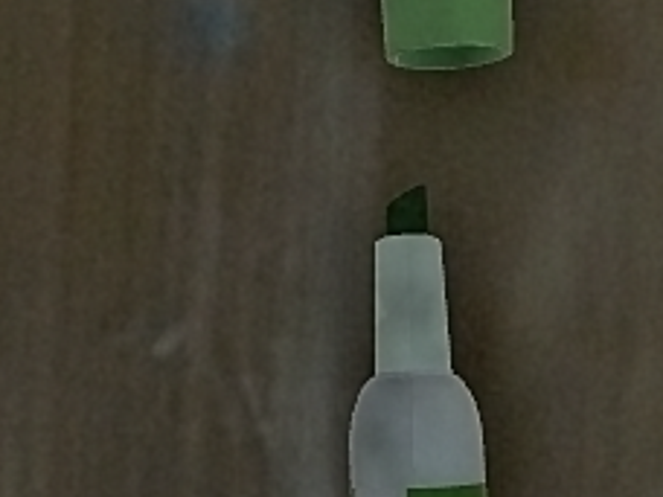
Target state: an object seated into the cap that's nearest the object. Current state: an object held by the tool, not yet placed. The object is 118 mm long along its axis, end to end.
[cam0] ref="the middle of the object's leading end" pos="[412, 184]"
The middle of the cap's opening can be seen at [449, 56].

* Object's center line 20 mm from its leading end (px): [419, 348]
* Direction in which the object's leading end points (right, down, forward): [-0.04, -1.00, 0.06]
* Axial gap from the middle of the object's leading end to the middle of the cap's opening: 15.8 mm
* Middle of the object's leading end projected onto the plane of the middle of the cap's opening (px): [405, 55]
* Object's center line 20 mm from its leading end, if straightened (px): [421, 348]
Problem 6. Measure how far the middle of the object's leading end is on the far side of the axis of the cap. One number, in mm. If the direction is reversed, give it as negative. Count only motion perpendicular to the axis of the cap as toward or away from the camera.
-2.4
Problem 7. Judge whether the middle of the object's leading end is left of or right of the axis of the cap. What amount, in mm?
5.4 mm left
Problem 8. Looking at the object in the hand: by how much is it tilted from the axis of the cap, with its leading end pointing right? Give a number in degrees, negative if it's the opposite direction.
+1
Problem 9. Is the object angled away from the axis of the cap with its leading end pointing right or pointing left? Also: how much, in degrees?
1° right
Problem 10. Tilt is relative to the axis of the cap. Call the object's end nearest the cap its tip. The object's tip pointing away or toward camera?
away
